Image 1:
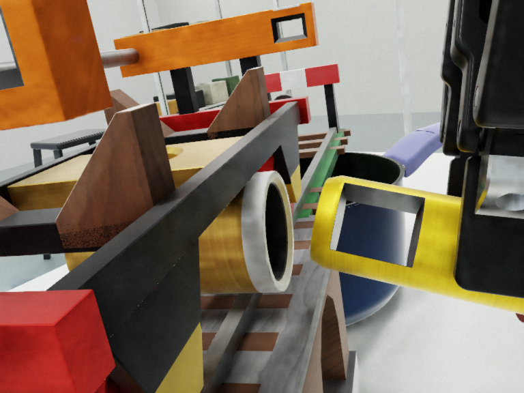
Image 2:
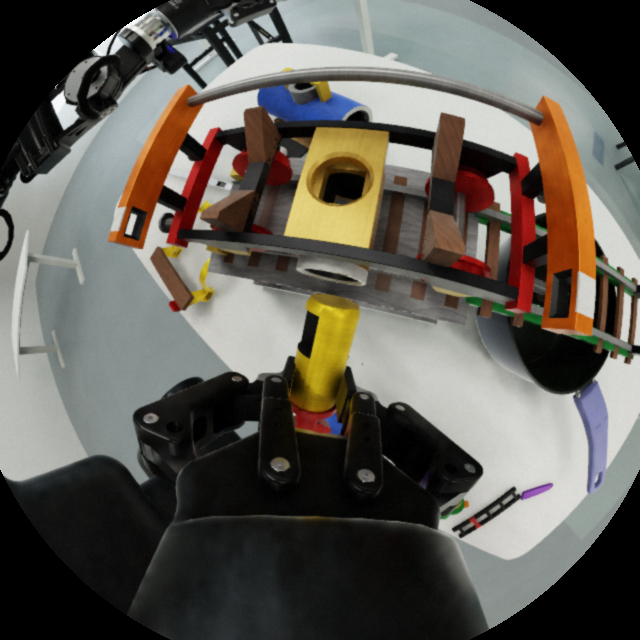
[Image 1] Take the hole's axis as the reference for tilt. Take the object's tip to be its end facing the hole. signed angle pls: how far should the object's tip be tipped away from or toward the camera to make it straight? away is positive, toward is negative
+2°
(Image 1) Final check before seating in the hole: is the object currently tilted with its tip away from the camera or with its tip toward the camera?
It is tilted with its tip 2° toward the camera.
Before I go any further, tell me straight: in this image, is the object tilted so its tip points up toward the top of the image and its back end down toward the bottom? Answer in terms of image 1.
Yes
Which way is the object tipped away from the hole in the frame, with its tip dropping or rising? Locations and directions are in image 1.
rising
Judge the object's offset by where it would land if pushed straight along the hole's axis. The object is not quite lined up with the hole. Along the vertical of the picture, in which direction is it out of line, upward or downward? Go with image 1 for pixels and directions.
Upward
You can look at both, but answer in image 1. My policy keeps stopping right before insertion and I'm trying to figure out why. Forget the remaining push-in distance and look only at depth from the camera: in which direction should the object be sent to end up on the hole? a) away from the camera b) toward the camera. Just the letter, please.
b
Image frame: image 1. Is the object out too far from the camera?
Yes
